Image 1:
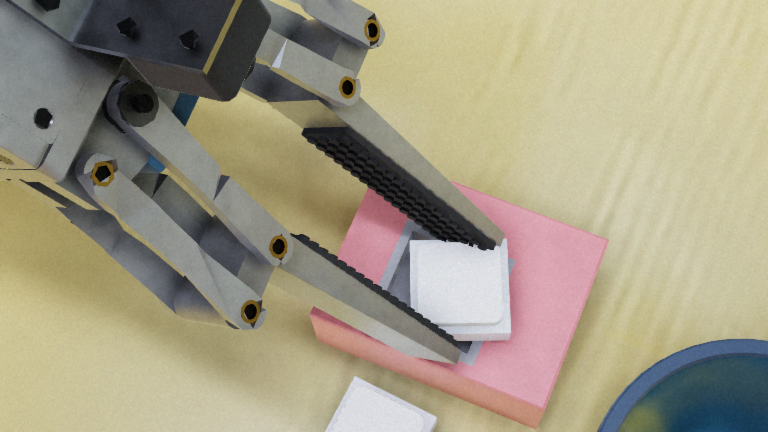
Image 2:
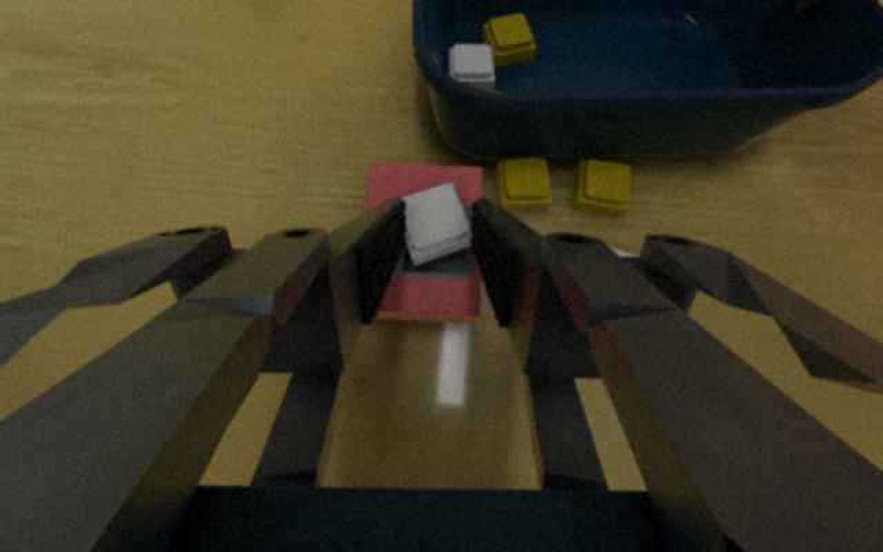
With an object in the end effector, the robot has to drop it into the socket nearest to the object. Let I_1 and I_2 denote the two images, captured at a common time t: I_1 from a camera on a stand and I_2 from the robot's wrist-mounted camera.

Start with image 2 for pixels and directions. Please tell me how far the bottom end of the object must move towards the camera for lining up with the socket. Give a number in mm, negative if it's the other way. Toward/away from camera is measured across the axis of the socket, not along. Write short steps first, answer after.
Image 2: leading end at (433, 228), socket at (434, 241)
Image 1: leading end at (459, 294), socket at (439, 290)
Let g be the gap along the axis, d the offset away from image 2's camera, and s the offset to the right in image 2
s ≈ 0.0 mm
In image 2 it looks 6.6 mm out along the axis: 0.39 g + 0.92 d = 6.6
In image 1 it looks 6.3 mm across the axis (right is positive): 0.97 d - 0.23 s = 6.3
Solving: g = 1.6 mm, d = 6.5 mm
Answer: 6.5
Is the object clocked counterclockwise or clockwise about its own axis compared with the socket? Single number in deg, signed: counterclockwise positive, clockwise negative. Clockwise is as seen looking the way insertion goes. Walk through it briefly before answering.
Across its leading end, its midline runs from (403, 238) to (462, 218)
Matched to the socket, that would run from (402, 226) to (464, 229)
So it's rolled about 23° counterclockwise
Answer: 23
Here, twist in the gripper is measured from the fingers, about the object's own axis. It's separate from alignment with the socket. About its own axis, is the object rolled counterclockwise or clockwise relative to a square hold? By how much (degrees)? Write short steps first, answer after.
Across its leading end, its midline runs from (403, 238) to (462, 218)
Square in the fingers, that would run from (402, 227) to (464, 228)
So it's rolled about 21° counterclockwise
Answer: 21° counterclockwise
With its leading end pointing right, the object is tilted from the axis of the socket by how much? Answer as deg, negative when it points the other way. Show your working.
Leading end at (433, 228)
10 mm back along its center line: (432, 218)
If it were straight, that would be at (432, 218)
The difference has a component of 0.3 px right
At about 2.14 px/mm, that's 0.3 / 2.14 = 0.1 mm
Its top leans asin(0.1 / 10) = 1° that way, so its leading end points left
Answer: -1
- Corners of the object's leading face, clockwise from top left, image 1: (410, 249), (505, 247), (509, 340), (411, 342)
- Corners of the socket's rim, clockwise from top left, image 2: (405, 211), (467, 213), (465, 273), (399, 270)
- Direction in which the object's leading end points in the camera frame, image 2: [0.00, 0.27, 0.96]
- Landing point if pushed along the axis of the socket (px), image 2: (433, 229)
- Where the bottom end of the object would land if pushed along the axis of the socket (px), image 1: (458, 295)
